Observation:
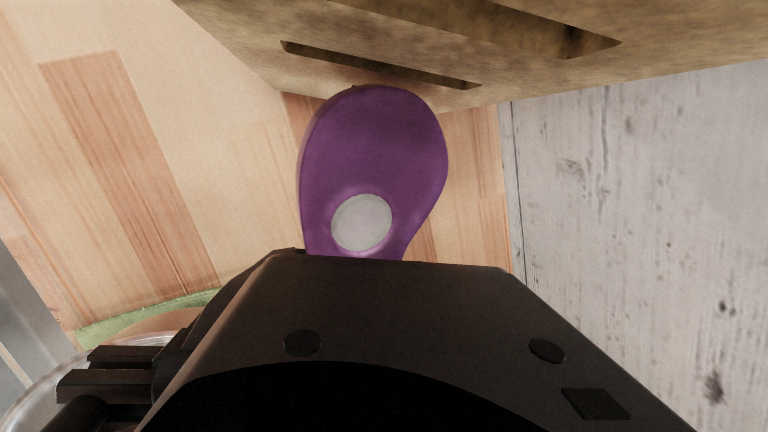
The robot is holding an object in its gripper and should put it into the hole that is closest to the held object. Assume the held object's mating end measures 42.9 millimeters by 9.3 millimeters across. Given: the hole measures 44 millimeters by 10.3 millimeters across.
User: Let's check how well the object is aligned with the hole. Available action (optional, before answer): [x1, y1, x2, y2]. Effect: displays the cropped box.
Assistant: [220, 0, 540, 320]
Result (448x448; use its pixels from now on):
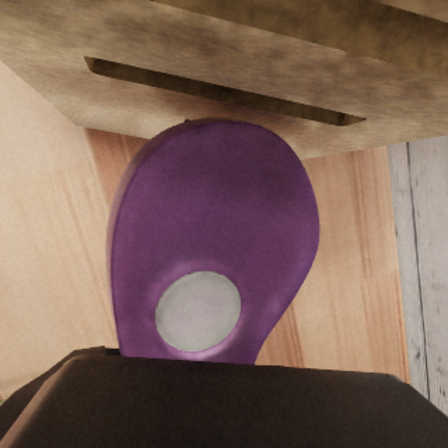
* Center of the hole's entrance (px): (230, 96)
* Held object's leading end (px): (229, 118)
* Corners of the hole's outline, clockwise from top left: (82, 54), (370, 118), (342, 127), (91, 73)
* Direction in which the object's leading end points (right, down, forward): [0.10, -0.91, -0.41]
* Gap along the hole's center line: 2 mm
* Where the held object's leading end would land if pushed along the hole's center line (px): (231, 105)
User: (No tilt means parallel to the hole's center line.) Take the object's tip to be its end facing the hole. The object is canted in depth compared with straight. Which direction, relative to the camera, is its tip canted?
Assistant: Toward the camera
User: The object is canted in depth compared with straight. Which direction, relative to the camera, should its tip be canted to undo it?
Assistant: Away from the camera
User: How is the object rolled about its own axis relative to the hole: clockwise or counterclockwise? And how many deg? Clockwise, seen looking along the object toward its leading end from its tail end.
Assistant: Clockwise, 12°
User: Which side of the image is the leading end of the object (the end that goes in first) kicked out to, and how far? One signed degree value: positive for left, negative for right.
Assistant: 3°
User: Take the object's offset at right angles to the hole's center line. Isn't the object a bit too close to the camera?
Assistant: No
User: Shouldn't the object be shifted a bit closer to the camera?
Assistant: Yes
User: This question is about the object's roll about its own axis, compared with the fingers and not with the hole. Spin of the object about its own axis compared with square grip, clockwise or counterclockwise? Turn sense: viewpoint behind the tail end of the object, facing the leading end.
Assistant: Clockwise
